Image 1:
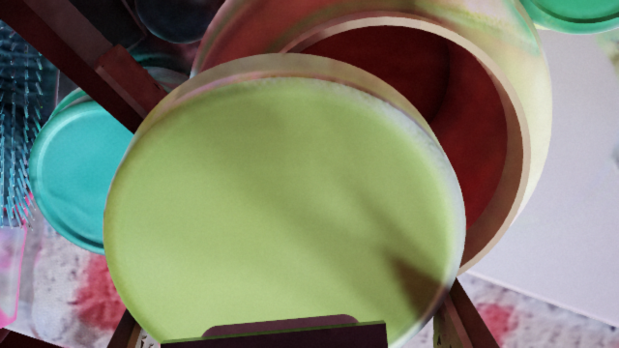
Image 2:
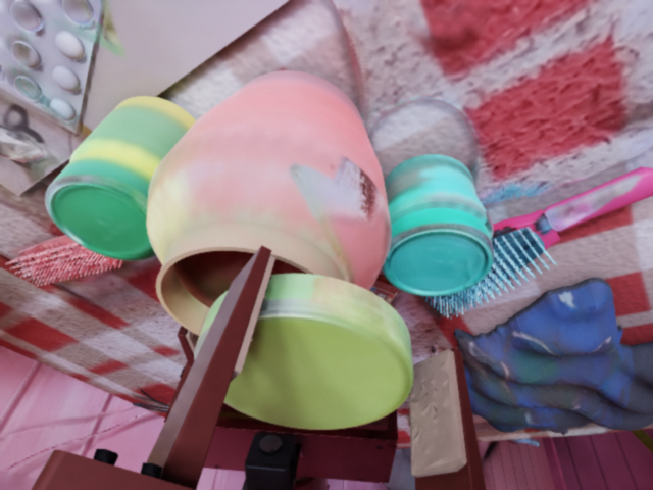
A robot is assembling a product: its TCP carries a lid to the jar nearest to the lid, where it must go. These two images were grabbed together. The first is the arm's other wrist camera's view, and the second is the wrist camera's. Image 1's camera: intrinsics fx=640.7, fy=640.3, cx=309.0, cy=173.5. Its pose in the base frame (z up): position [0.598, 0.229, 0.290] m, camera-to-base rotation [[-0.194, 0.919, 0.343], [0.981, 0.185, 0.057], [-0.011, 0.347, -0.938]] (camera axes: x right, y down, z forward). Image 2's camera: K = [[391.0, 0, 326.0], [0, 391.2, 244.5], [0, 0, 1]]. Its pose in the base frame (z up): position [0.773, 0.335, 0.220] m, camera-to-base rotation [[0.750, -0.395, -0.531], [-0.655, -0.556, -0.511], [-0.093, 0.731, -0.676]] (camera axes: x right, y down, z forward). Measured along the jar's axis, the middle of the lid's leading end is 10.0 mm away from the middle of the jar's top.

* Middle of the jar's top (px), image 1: (380, 169)
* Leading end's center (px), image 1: (285, 216)
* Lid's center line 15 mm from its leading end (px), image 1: (286, 248)
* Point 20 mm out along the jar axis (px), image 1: (388, 198)
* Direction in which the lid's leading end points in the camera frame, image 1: [-0.05, -0.44, 0.90]
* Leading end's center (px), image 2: (307, 345)
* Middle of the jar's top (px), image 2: (250, 310)
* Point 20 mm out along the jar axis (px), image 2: (238, 353)
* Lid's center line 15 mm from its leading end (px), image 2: (302, 378)
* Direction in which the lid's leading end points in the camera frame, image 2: [0.08, -0.65, 0.76]
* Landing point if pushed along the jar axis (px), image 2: (310, 324)
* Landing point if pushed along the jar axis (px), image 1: (287, 200)
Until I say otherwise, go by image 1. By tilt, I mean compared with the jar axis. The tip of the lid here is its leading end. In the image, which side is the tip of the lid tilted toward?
Left
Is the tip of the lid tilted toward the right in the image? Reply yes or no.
no
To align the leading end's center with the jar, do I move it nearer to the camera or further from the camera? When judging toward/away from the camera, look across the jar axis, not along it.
Nearer
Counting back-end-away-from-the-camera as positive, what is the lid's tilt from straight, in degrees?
5.9 degrees
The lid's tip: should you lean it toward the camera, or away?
away
